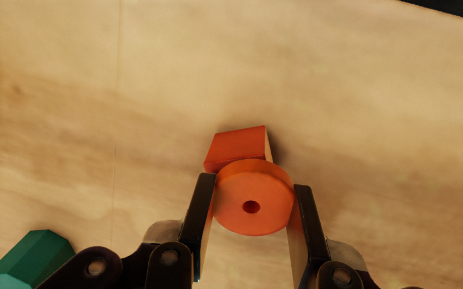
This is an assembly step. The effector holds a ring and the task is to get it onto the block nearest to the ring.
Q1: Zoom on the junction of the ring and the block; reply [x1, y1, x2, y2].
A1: [130, 99, 320, 289]
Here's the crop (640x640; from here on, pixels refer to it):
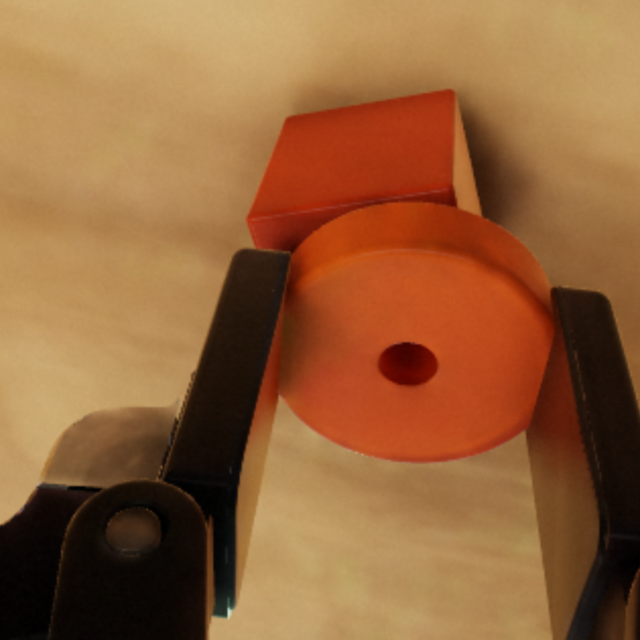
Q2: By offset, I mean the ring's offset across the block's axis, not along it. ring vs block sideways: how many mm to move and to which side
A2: 5.4 mm, left
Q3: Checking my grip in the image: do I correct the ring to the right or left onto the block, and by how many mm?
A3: Left, 5.4 mm
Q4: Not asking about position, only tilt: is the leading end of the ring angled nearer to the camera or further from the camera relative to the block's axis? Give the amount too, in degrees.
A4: Nearer, 4°
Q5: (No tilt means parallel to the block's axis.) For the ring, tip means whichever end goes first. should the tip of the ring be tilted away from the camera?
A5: yes
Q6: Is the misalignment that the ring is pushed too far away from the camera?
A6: No
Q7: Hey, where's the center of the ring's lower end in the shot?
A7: x=413, y=312
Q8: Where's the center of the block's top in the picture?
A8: x=374, y=304
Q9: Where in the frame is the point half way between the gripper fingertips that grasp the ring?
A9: x=412, y=319
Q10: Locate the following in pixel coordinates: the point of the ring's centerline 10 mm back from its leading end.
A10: x=411, y=366
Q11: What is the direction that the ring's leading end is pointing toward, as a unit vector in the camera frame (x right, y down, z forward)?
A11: [0.09, -0.52, 0.85]
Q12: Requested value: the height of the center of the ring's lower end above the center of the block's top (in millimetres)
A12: 1.8 mm
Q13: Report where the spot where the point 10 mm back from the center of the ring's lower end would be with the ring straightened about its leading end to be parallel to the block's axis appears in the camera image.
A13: x=410, y=361
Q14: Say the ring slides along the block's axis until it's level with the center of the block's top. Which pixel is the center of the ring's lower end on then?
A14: x=414, y=304
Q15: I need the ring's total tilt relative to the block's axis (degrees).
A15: 5°
